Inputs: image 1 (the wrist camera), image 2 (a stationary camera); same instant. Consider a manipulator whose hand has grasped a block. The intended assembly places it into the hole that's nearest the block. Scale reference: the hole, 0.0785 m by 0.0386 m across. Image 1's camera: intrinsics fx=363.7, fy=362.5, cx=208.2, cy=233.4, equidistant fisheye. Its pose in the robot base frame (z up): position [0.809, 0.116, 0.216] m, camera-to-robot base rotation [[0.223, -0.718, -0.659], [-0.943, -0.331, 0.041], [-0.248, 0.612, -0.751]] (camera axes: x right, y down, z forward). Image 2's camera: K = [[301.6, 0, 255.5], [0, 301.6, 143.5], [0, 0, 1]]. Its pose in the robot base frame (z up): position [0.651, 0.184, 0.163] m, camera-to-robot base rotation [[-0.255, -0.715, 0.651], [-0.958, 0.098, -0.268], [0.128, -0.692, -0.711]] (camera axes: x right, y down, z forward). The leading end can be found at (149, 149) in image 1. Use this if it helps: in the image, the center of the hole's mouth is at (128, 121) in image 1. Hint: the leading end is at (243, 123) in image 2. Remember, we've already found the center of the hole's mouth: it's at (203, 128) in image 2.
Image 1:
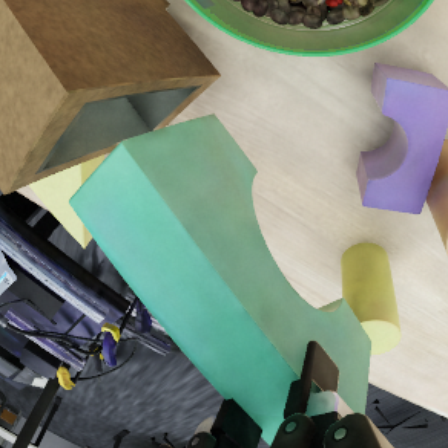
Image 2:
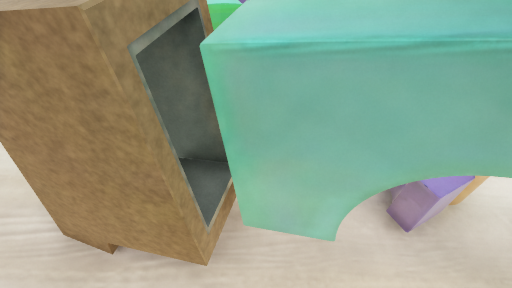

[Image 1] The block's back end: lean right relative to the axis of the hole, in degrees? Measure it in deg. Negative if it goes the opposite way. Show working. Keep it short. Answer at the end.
Leading end at (149, 149)
50 mm back along its center line: (219, 243)
If it were straight, that would be at (219, 243)
The difference has a component of 0.9 px right
At about 2.36 px/mm, that's 0.9 / 2.36 = 0.4 mm
Its back end leans asin(0.4 / 50) = 0° that way
Final answer: 0

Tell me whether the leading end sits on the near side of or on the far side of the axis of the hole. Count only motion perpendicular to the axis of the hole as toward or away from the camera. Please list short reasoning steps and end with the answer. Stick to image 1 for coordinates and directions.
Image 1: leading end at (149, 149), hole at (128, 121)
Image 2: leading end at (243, 123), hole at (203, 128)
Let g be the gap along the axis, d the offset away from image 1's camera, and s the offset to the right in image 1
s ≈ -0.1 mm
In image 1 it looks 14.9 mm out along the axis: 0.96 g + 0.29 d = 14.9
In image 2 it looks -2.9 mm across the axis (down is positive): 1.0 d - 0.09 s = -2.9
Solving: g = 16.4 mm, d = -2.9 mm
Final answer: Near side

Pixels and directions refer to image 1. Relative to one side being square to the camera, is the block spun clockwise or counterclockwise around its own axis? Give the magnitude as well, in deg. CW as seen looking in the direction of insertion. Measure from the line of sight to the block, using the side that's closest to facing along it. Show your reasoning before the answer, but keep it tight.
Across its leading end, its midline runs from (124, 173) to (177, 122)
Square to the camera, that would run from (114, 175) to (183, 123)
So it's rolled about 33° counterclockwise
Final answer: Counterclockwise, 33°

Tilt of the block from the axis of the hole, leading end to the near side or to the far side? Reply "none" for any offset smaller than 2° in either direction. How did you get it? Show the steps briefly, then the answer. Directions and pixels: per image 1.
If it were straight, the block would be seen about 79° from end-on
It's seen about 79° from end-on
Its back end leans 79 - 79 = 0°
Final answer: none
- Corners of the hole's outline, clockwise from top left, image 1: (89, 104), (198, 86), (151, 131), (42, 170)
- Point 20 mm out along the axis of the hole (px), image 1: (154, 156)
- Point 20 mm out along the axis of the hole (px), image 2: (252, 132)
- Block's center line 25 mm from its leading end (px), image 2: (311, 129)
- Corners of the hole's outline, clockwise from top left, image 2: (135, 55), (197, 5), (237, 164), (207, 227)
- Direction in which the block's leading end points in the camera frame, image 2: [-0.95, -0.10, 0.29]
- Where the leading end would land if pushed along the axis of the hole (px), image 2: (203, 120)
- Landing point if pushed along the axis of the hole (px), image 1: (127, 119)
